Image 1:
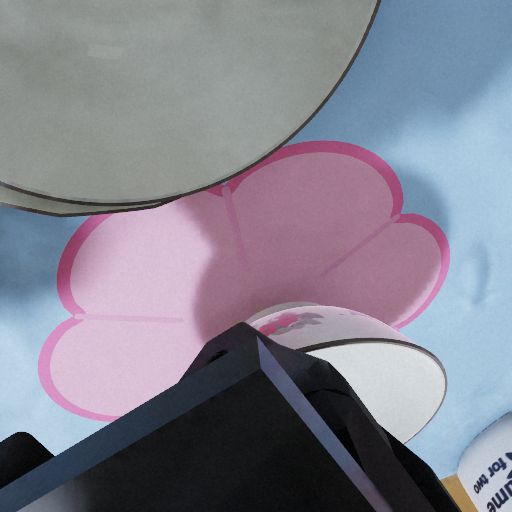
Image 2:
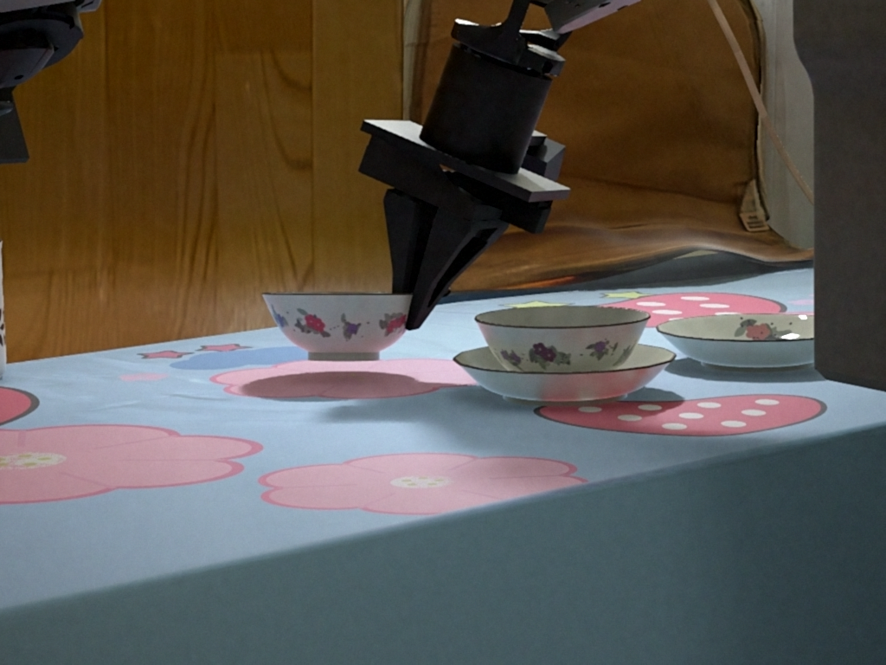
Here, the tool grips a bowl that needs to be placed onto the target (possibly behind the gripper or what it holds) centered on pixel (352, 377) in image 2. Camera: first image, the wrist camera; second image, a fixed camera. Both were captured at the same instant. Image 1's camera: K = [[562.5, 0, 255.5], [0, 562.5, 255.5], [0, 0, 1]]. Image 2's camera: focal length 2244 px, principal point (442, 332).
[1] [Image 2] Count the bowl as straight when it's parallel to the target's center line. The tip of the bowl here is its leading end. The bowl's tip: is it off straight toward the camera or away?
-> Toward, by 6°.
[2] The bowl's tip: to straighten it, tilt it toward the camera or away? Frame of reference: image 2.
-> Away, by 6°.
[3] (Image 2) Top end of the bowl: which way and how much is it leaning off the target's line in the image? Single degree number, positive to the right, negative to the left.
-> 2°
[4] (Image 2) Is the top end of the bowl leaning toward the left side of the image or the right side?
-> Right side
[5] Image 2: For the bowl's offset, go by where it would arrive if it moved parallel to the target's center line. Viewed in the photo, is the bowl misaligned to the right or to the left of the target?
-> Left
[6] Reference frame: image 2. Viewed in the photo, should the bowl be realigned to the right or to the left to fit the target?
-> Right
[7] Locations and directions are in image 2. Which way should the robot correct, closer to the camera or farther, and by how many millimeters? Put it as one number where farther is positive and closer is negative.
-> +4.3 mm
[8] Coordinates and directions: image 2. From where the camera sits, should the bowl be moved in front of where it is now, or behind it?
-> behind
